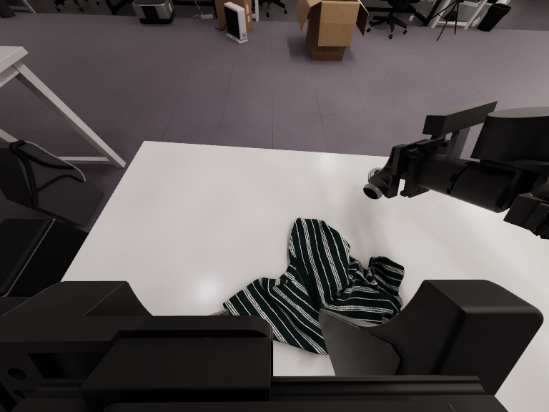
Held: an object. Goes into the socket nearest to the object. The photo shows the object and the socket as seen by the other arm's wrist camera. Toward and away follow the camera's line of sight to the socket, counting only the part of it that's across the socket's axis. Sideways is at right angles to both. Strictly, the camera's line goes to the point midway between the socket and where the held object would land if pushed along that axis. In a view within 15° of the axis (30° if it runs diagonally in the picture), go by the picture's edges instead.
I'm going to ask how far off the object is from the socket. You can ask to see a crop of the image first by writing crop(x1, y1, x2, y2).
crop(330, 140, 430, 240)
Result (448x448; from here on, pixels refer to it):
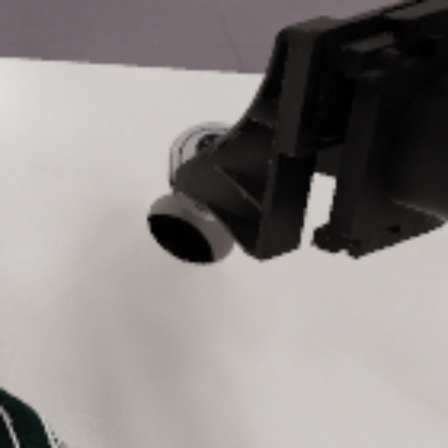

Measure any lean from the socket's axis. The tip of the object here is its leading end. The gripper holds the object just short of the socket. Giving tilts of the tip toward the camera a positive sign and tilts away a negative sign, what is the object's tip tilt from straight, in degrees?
-5°

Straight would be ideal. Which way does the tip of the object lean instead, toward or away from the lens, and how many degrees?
Away from the lens, 5°

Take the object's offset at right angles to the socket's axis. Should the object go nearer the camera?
No

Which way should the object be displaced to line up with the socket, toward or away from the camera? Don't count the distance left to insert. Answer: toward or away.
away
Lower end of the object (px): (210, 183)
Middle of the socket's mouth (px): (191, 227)
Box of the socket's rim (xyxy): [147, 191, 235, 264]
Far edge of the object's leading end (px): (234, 158)
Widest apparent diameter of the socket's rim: 93 px
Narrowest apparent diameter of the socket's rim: 65 px
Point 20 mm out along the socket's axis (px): (209, 208)
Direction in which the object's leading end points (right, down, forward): [-0.05, 0.35, 0.94]

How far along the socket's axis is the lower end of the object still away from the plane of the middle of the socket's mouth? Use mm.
Unclear at this size: about 36 to 92 mm. A closer look would help.
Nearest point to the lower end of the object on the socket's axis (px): (238, 177)
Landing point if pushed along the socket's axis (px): (165, 232)
